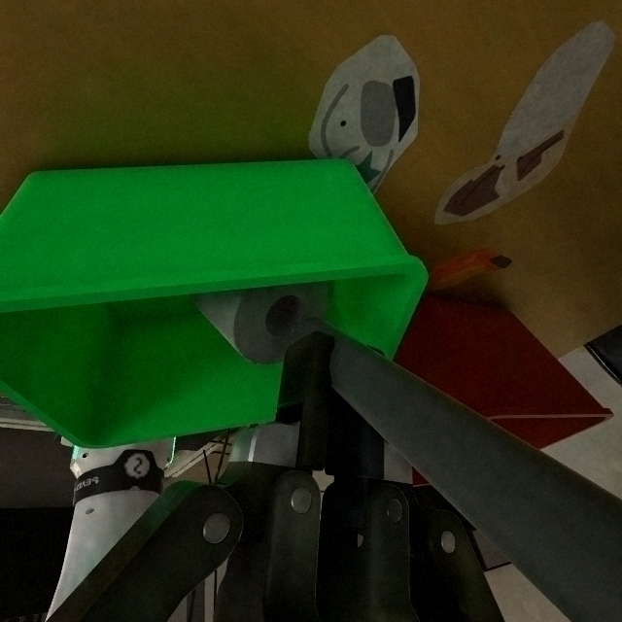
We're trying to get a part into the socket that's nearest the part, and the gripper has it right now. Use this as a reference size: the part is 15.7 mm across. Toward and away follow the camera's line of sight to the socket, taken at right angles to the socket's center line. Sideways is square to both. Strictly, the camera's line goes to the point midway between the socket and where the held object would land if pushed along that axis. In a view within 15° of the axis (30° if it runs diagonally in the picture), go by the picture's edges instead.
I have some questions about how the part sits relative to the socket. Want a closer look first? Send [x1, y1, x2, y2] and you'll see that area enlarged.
[190, 220, 450, 480]
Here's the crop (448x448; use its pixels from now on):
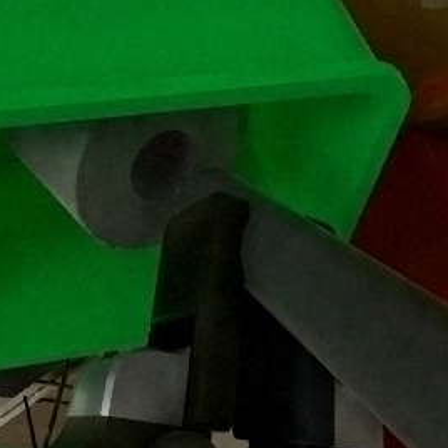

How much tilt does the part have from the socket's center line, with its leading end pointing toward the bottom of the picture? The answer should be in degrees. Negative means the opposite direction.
0

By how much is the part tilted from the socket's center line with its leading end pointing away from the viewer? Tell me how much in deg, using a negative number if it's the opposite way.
+22

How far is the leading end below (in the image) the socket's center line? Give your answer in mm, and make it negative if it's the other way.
+0.2

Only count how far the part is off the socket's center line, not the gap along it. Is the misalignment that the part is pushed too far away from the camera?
Yes

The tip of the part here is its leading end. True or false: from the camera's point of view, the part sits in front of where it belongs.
False

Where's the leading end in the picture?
[206, 200]

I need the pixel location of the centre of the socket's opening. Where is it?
[164, 166]

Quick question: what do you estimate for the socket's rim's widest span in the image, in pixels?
78 px

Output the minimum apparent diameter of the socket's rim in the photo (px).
55 px

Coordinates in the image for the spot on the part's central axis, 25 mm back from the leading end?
[257, 239]

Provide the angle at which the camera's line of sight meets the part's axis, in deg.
28 deg

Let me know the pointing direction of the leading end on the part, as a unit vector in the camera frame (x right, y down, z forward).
[-0.37, -0.22, 0.90]

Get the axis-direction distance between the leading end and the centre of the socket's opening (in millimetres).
6.7 mm

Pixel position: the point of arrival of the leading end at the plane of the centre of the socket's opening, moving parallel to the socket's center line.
[189, 186]
